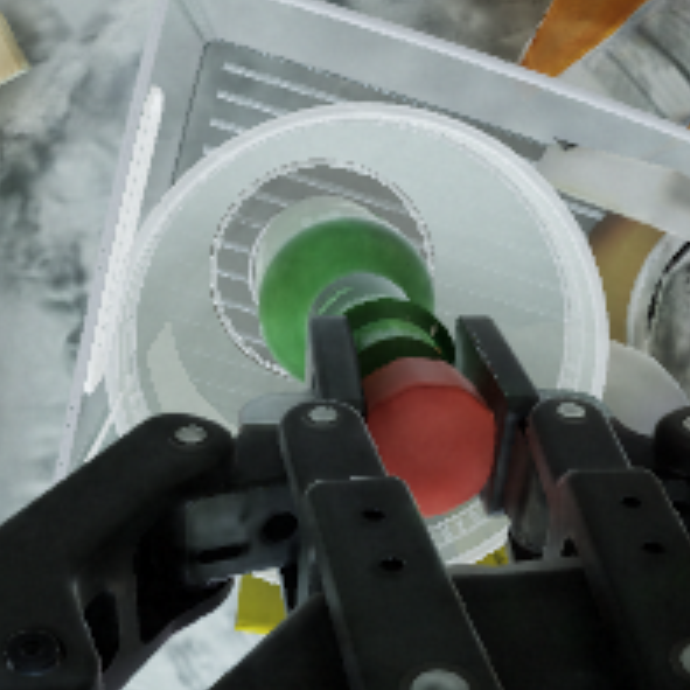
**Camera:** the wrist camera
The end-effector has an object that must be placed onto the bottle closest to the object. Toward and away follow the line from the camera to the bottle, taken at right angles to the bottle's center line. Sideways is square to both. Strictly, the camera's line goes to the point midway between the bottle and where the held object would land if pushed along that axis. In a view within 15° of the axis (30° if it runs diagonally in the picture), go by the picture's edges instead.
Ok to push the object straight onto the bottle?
Not yet. Tilt the object's tail end 2.7 degrees closer to the camera, pivoting on its leading end. Move the object 5.1 mm closer to the camera. Then slide it straight on.
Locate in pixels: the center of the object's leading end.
(412, 421)
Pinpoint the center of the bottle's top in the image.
(397, 393)
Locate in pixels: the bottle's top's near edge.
(371, 343)
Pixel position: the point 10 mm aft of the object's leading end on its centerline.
(423, 443)
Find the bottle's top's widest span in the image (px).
118
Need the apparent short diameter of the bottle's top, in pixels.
110
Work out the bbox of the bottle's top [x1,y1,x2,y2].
[339, 336, 455, 448]
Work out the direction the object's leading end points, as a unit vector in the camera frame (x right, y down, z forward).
[-0.04, -0.13, 0.99]
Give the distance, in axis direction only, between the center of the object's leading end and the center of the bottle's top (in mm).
2.0
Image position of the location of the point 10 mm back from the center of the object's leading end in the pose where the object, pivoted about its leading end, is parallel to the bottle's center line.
(422, 440)
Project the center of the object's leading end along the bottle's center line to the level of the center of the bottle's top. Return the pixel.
(410, 417)
